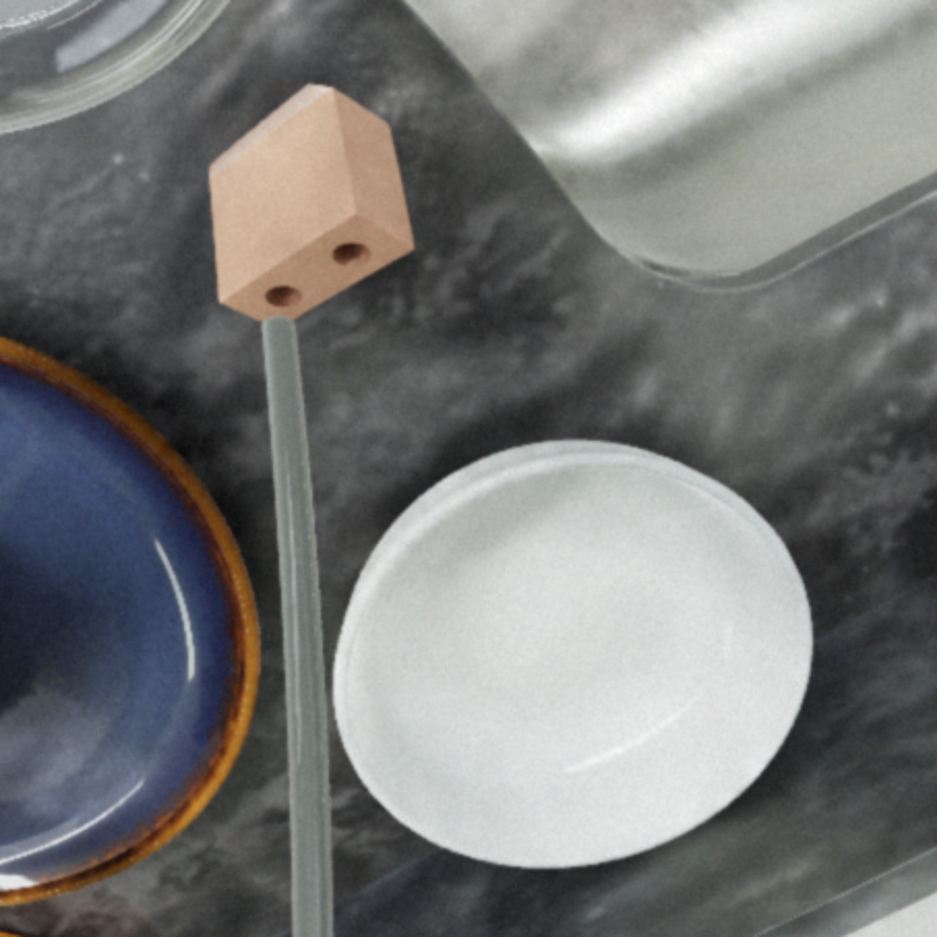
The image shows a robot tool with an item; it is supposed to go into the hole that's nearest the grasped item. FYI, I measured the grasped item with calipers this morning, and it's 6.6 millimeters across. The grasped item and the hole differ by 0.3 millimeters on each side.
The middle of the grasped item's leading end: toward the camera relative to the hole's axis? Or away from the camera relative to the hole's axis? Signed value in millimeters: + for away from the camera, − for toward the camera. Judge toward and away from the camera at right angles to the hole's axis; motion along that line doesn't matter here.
+6
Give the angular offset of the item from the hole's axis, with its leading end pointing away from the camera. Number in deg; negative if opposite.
+5
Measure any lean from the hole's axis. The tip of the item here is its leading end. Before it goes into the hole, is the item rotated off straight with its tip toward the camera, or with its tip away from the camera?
It's rotated with its tip away from the camera.
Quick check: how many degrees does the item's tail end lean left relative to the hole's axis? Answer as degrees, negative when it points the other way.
0
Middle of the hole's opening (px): [283, 296]
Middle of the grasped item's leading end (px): [278, 325]
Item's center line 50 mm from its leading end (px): [296, 531]
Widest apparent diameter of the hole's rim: 37 px
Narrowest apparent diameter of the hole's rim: 21 px
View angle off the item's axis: 49°
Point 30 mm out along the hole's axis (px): [295, 419]
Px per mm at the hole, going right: 5.1
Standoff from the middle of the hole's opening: 3 mm
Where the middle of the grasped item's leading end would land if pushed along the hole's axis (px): [277, 313]
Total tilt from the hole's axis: 5°
